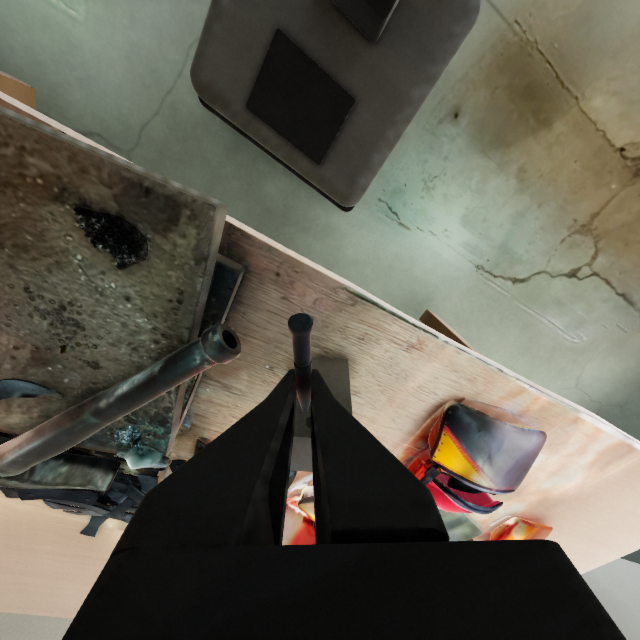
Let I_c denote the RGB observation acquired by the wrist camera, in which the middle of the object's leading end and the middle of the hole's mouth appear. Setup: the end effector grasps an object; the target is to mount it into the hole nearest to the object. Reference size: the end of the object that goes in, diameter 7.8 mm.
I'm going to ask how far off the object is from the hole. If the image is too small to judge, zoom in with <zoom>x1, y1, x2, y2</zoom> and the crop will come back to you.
<zoom>260, 330, 360, 430</zoom>
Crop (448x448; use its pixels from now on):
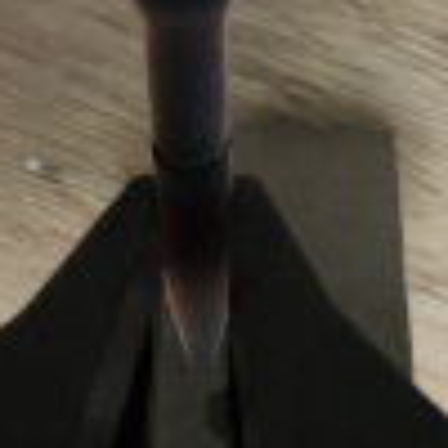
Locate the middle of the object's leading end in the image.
(202, 362)
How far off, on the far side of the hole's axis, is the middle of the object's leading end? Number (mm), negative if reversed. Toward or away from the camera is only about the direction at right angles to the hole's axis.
-0.2
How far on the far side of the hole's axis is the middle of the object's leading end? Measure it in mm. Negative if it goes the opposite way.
-0.2
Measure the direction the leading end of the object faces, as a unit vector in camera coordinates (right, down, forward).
[-0.02, 0.69, 0.72]
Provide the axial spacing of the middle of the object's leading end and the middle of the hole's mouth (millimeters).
9.6 mm
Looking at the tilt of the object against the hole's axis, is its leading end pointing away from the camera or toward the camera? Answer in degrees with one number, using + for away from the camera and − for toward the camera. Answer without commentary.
20
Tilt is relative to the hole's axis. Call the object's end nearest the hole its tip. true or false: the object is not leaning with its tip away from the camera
false
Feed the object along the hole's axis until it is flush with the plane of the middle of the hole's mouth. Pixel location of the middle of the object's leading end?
(202, 413)
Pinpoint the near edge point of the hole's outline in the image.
(234, 440)
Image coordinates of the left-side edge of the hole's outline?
(201, 412)
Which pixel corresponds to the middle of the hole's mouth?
(234, 411)
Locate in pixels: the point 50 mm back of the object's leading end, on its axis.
(192, 154)
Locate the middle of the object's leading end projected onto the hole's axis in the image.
(235, 361)
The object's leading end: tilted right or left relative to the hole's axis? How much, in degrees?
right, 1°
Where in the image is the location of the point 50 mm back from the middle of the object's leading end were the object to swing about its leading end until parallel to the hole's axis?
(202, 38)
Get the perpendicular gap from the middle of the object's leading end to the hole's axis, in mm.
4.3 mm
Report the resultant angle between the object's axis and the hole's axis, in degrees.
20°
